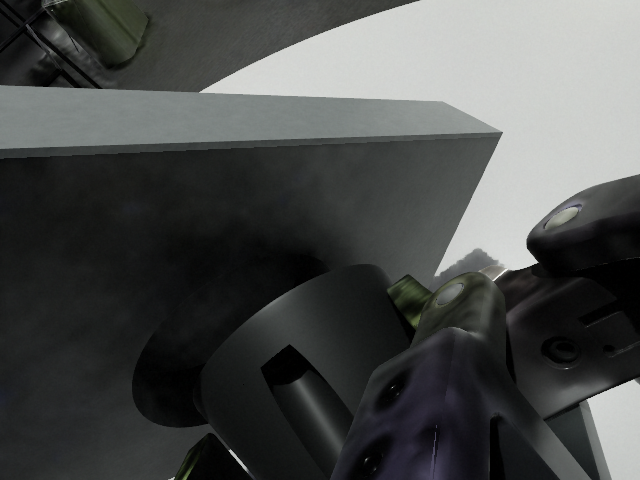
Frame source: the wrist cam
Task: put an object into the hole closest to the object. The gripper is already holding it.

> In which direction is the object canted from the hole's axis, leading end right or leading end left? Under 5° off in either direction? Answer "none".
none
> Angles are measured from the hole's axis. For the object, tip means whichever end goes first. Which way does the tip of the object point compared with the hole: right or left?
Right
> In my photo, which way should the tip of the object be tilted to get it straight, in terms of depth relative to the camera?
Away from the camera
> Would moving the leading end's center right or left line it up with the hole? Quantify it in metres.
0.0117 m left
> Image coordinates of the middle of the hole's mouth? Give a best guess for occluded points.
(248, 346)
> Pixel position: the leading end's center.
(299, 343)
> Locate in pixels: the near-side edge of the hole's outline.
(199, 288)
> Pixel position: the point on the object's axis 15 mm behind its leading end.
(329, 389)
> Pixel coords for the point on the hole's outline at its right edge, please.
(336, 278)
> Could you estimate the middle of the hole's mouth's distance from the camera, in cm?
13.5 cm
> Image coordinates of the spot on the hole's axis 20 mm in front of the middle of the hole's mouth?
(285, 399)
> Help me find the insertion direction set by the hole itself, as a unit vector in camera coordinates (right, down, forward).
[-0.57, -0.56, 0.60]
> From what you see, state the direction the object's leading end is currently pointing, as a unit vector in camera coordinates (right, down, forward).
[-0.55, -0.68, 0.49]
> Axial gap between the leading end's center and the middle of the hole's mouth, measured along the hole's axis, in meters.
0.0096 m
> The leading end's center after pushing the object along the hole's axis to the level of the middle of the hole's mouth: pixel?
(281, 321)
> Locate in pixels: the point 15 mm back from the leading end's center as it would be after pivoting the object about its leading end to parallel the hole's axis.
(331, 384)
